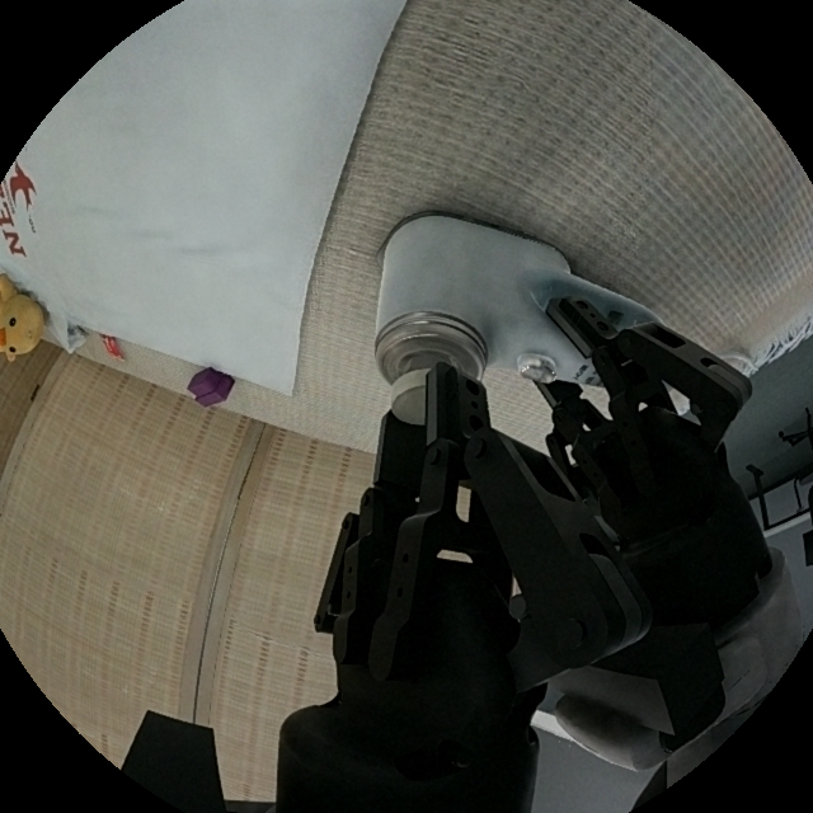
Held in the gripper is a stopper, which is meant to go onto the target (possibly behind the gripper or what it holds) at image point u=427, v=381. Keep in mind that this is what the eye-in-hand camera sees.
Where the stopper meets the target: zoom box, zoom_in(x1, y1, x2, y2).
zoom_in(370, 330, 500, 460)
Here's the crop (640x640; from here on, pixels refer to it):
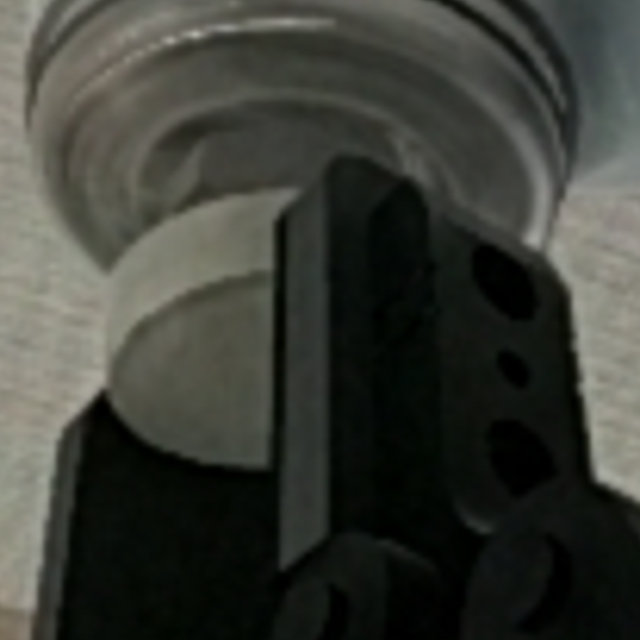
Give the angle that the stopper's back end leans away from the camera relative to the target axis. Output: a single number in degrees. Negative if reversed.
-3
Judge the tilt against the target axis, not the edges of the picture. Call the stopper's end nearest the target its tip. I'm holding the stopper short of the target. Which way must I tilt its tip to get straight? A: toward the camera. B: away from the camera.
A
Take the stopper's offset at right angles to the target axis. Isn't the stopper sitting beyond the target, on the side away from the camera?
No
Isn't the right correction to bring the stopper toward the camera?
No
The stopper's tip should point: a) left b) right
b
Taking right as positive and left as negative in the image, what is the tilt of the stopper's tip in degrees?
-11°
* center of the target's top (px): x=284, y=255
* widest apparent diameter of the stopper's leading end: 333 px
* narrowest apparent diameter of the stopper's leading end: 205 px
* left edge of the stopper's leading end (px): x=102, y=307
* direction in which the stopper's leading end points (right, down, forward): [-0.06, -0.82, 0.57]
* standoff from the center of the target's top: 7.6 mm
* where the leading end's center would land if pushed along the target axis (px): x=278, y=236
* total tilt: 12 degrees
